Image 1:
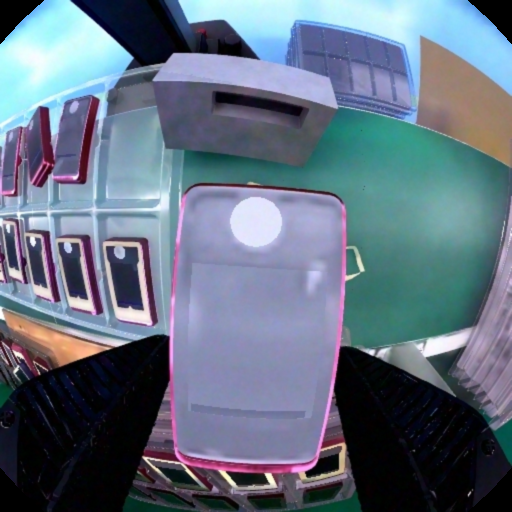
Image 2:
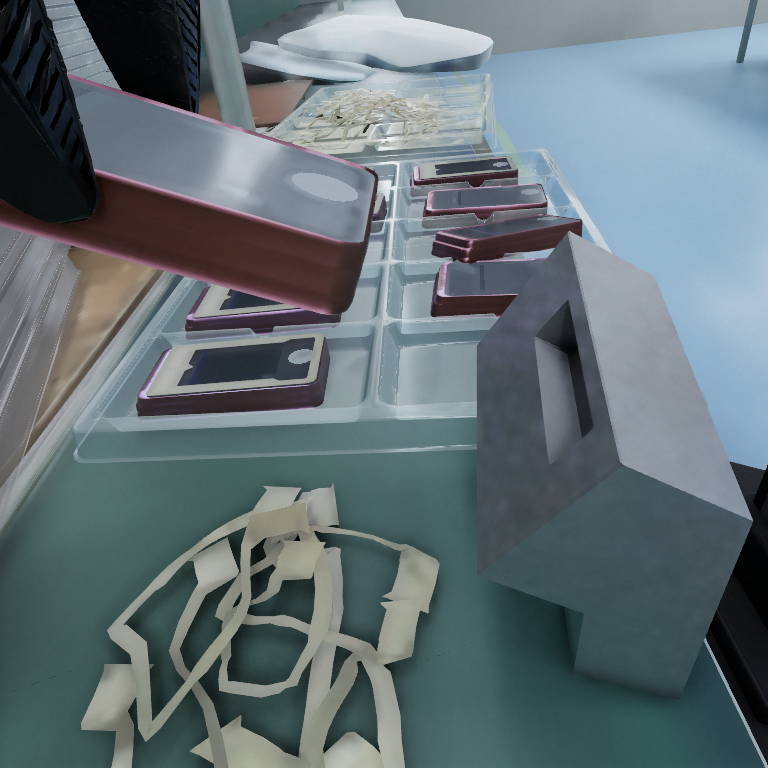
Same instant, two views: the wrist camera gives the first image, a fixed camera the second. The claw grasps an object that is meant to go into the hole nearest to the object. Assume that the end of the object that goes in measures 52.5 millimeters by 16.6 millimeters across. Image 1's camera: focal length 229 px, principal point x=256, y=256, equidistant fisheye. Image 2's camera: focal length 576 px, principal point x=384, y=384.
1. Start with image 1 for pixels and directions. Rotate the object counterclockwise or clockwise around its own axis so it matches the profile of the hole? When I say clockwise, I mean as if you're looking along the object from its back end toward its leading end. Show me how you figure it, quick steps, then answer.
Across its leading end, its midline runs from x=195, y=191 to x=332, y=200
Matched to the hole, that would run from x=193, y=186 to x=328, y=204
So it's rolled about 9° counterclockwise
Answer: clockwise

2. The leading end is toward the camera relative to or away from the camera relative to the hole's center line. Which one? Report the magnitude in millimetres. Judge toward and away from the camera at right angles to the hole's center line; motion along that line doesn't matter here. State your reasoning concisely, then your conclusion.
Image 1: leading end at x=264, y=194, hole at x=259, y=109
Image 2: leading end at x=366, y=237, hole at x=559, y=375
Let g be the gap along the axis, d the offset away from image 1's camera, and s the offset to the right in image 1
s ≈ 5.5 mm
In image 1 it looks 28.2 mm out along the axis: 0.6 g + 0.8 d - 0.03 s = 28.2
In image 2 it looks 53.0 mm out along the axis: 0.88 g + 0.21 d - 0.42 s = 53.0
Solving: g = 66.2 mm, d = -14.2 mm
Answer: toward, 14.2 mm

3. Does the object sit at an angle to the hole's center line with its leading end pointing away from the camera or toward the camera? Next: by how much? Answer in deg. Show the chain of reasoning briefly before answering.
If it were straight, the object would be seen about 58° from end-on
It's seen about 68° from end-on
Its back end leans 68 - 58 = 10° away from the camera, so its leading end points toward the camera
Answer: toward, 10 deg

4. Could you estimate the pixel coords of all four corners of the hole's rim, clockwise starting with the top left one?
x=212, y=90, x=310, y=108, x=300, y=129, x=211, y=114

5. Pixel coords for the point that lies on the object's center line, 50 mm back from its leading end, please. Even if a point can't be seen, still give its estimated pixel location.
x=254, y=343

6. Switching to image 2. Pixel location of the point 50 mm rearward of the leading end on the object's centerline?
x=150, y=174

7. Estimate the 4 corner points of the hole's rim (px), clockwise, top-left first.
x=568, y=298, x=593, y=428, x=549, y=466, x=534, y=336

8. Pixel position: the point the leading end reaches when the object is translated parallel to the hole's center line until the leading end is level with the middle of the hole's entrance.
x=596, y=348

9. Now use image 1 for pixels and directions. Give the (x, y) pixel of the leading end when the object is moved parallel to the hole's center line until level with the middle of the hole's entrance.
x=271, y=89

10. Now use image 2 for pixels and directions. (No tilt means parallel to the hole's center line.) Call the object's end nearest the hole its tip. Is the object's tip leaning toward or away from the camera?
It's leaning toward the camera.
